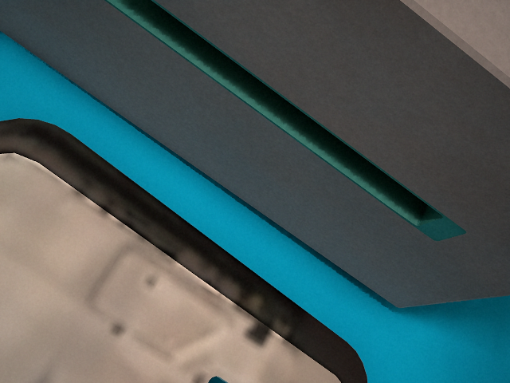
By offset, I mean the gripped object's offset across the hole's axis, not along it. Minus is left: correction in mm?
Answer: -6.4 mm
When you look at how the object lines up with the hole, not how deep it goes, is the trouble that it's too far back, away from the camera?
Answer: Yes
